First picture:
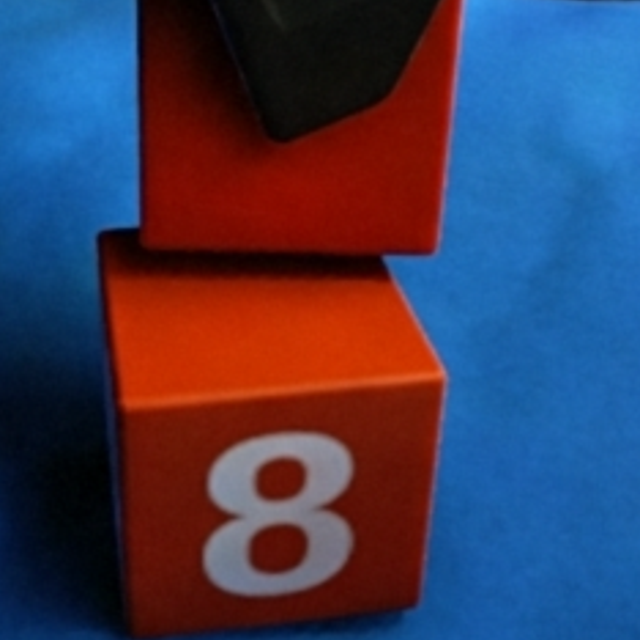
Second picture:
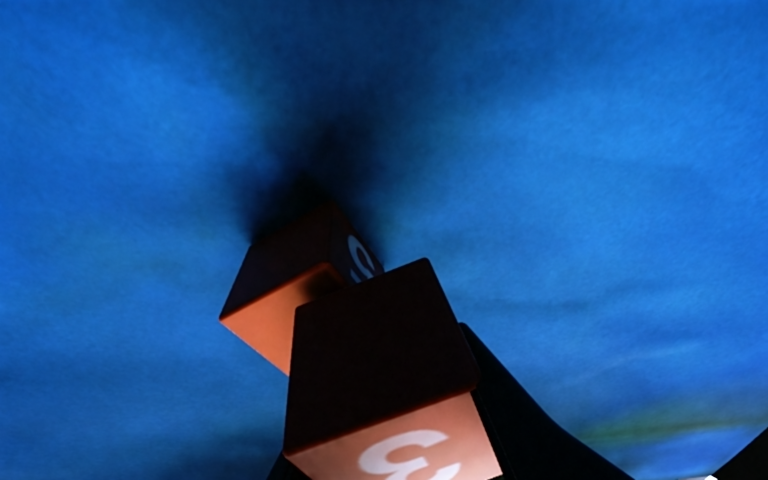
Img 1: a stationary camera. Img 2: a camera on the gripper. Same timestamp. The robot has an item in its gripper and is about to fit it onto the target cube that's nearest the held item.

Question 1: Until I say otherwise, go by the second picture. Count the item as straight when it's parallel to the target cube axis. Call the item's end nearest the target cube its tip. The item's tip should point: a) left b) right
b

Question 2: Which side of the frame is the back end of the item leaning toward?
Right

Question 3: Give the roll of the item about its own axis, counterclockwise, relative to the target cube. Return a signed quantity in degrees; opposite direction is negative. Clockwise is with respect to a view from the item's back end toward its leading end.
-10

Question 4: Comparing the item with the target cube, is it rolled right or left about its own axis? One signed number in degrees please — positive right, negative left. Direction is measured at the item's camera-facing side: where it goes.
10

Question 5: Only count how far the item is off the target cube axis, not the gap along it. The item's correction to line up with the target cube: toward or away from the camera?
Away

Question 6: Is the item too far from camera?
No
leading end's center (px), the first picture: [281, 192]
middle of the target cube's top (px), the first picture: [253, 291]
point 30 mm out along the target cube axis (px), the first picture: [258, 3]
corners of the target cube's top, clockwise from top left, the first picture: [94, 225], [358, 205], [452, 374], [113, 406]
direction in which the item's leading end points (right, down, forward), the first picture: [0.00, 0.93, 0.37]
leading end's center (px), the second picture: [383, 325]
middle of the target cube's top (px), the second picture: [310, 331]
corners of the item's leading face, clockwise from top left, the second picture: [293, 305], [426, 253], [458, 342], [349, 382]
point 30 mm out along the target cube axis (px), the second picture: [293, 474]
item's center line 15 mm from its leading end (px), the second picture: [395, 382]
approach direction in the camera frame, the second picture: [-0.09, -0.54, 0.84]
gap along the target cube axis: 2 mm
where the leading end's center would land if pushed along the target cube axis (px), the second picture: [382, 319]
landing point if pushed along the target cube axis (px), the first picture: [280, 206]
